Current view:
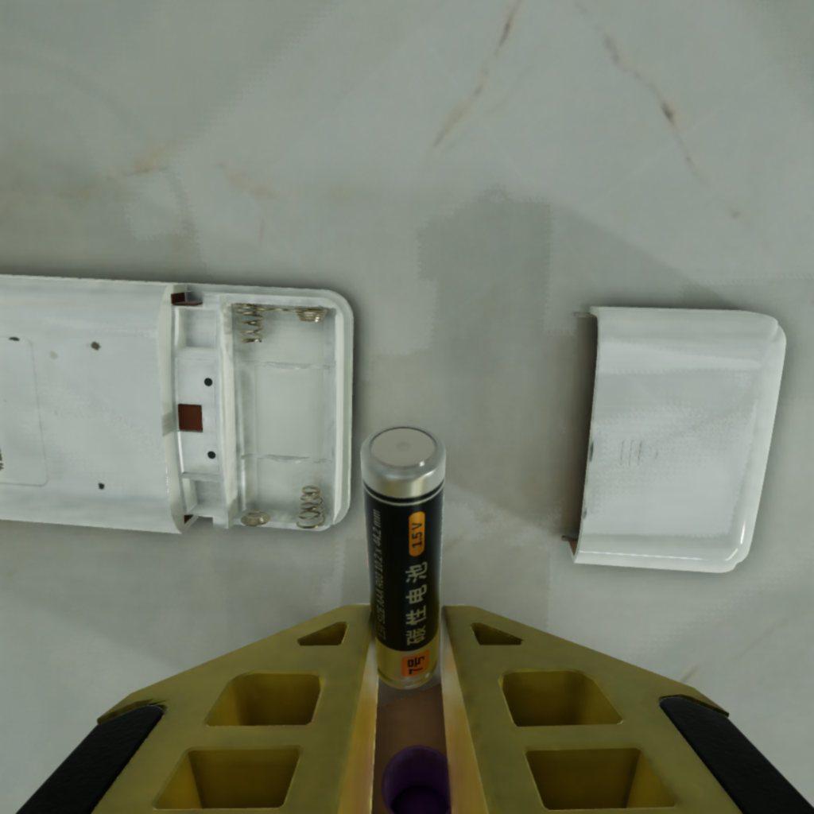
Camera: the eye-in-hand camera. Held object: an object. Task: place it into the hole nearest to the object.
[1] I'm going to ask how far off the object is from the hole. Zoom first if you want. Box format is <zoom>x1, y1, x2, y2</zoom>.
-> <zoom>260, 424, 650, 814</zoom>
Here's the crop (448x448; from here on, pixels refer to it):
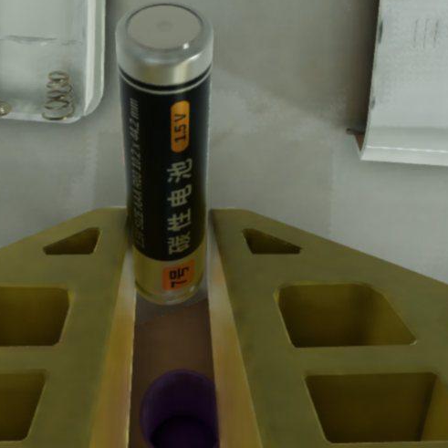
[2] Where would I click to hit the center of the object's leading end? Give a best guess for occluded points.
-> [167, 277]
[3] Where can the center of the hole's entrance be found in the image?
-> [183, 415]
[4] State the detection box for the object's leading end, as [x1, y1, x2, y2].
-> [132, 245, 202, 311]
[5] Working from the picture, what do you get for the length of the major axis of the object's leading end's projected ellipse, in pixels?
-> 71 px
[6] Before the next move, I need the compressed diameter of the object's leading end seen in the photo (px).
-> 65 px
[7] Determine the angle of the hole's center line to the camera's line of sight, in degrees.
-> 22°
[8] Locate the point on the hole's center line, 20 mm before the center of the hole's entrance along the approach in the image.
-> [182, 348]
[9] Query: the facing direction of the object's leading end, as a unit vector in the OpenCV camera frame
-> [0.01, 0.83, 0.56]
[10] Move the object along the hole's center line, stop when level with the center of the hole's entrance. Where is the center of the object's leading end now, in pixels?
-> [169, 363]
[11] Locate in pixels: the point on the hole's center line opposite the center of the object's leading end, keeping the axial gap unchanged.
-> [182, 331]
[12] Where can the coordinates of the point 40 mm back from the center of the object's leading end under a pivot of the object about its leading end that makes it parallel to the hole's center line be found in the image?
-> [161, 64]
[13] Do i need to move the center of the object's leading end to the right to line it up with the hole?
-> Yes
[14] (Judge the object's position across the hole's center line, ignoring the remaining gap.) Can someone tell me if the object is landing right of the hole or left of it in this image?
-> It's landing left of it.
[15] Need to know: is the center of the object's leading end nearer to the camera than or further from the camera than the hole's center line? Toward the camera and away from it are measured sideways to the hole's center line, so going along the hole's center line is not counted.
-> Further
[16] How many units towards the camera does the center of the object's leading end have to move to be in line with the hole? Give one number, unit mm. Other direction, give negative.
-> +7.6
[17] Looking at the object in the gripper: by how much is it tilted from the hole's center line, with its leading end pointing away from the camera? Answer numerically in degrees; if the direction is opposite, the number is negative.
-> -1
